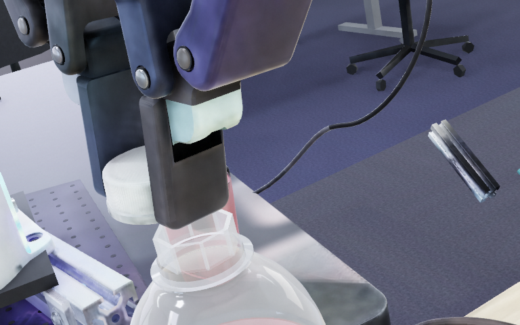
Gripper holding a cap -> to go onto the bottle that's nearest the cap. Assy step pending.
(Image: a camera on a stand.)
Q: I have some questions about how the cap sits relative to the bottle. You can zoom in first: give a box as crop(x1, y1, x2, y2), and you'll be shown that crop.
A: crop(50, 65, 310, 325)
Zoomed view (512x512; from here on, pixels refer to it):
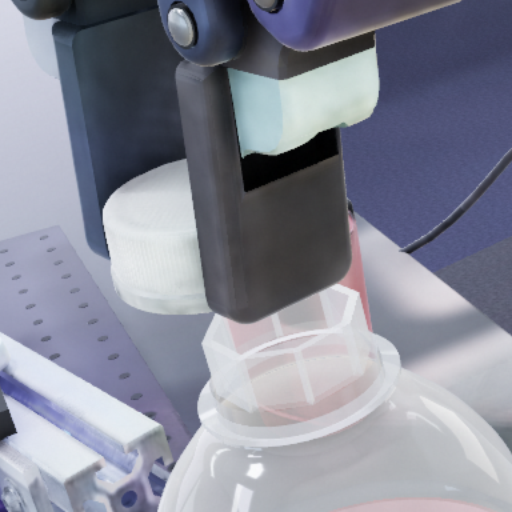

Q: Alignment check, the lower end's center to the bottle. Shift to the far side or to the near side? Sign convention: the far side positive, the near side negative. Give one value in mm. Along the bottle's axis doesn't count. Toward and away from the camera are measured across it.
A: -10.8

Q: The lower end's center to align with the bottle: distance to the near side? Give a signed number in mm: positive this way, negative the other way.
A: 10.8

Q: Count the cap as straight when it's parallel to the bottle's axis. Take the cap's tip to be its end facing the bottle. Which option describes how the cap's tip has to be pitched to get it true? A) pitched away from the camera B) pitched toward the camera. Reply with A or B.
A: B

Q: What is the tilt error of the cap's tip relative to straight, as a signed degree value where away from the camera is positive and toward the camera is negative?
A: +4°

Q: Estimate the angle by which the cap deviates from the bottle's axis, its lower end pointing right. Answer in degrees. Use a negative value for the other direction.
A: -4

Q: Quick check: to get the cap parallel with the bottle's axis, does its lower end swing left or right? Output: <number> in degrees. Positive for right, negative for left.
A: 4

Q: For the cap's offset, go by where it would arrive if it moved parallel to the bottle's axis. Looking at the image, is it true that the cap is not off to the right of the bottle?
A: Yes
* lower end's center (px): (211, 265)
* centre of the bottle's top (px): (281, 317)
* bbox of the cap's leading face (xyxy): [115, 220, 307, 315]
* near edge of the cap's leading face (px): (222, 310)
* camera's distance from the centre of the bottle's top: 20.7 cm
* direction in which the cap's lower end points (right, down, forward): [0.13, 0.89, 0.43]
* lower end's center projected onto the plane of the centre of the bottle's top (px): (222, 302)
